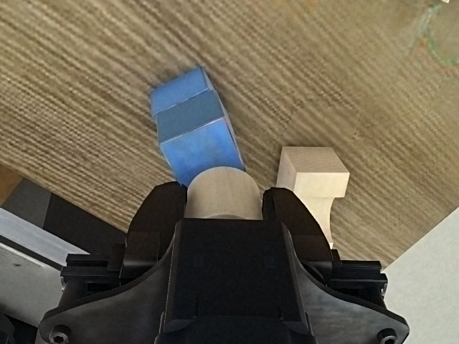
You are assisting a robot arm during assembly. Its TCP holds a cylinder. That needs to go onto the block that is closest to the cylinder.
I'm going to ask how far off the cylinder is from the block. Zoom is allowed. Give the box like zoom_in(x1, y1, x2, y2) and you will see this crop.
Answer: zoom_in(120, 80, 310, 270)
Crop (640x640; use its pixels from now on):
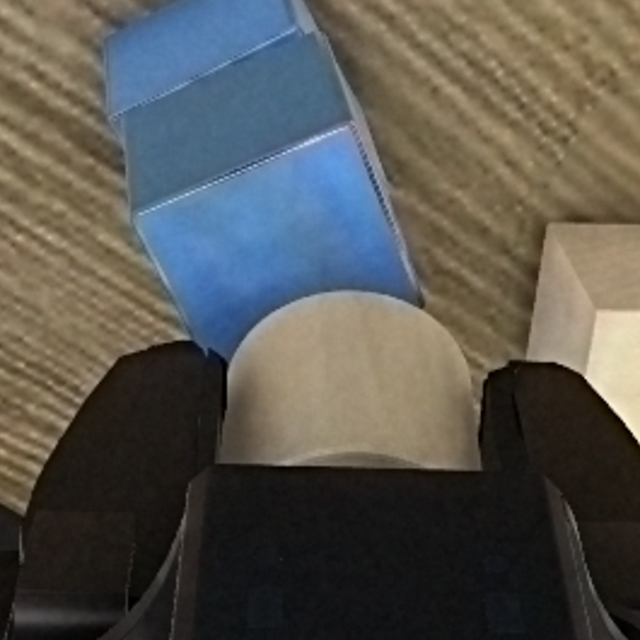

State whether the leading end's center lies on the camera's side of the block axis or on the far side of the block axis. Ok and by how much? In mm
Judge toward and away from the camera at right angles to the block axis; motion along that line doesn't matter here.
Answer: far side, 9.6 mm

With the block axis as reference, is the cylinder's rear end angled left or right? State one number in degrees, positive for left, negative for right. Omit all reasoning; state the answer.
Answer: +8

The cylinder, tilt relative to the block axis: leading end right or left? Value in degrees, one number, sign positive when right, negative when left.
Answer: +8

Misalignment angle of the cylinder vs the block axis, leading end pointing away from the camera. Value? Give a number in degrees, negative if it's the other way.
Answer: 0

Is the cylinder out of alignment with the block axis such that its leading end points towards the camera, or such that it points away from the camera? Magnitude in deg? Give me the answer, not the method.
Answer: 0°

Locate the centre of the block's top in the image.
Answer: (284, 263)

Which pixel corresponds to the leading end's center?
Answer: (348, 392)

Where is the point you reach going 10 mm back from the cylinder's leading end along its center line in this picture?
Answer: (349, 443)

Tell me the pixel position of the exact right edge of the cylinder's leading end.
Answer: (469, 372)

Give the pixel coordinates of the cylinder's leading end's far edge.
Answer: (370, 486)

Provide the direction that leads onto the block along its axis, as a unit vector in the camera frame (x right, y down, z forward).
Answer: [-0.15, -0.52, 0.84]

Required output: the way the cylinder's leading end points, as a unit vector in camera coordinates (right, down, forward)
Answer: [-0.02, -0.55, 0.84]

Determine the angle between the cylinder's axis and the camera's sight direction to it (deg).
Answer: 36°

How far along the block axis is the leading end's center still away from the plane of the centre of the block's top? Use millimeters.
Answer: 16.7 mm

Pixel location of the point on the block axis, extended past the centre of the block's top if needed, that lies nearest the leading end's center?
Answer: (300, 334)

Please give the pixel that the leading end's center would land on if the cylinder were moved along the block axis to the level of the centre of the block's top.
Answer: (330, 319)
